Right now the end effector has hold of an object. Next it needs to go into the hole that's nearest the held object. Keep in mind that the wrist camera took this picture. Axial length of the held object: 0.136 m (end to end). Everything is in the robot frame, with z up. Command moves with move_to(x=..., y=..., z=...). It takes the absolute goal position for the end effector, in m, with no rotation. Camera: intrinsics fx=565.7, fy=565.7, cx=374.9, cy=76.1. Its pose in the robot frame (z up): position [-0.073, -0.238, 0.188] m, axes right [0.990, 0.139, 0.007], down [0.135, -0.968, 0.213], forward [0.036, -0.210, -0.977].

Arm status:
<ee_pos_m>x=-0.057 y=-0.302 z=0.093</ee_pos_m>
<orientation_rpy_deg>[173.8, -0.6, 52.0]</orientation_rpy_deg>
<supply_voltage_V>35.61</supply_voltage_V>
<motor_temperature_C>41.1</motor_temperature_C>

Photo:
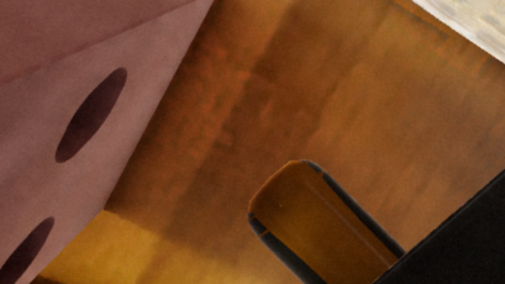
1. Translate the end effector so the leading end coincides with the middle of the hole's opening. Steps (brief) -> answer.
Now at x=-0.057 y=-0.302 z=0.093
Move by x=-0.029 y=0.009 z=0.003
x: -0.057 - 0.029 = -0.086
y: -0.302 + 0.009 = -0.293
z: 0.093 + 0.003 = 0.096
Answer: move_to(x=-0.086, y=-0.293, z=0.096)
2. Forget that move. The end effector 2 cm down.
move_to(x=-0.057, y=-0.302, z=0.073)
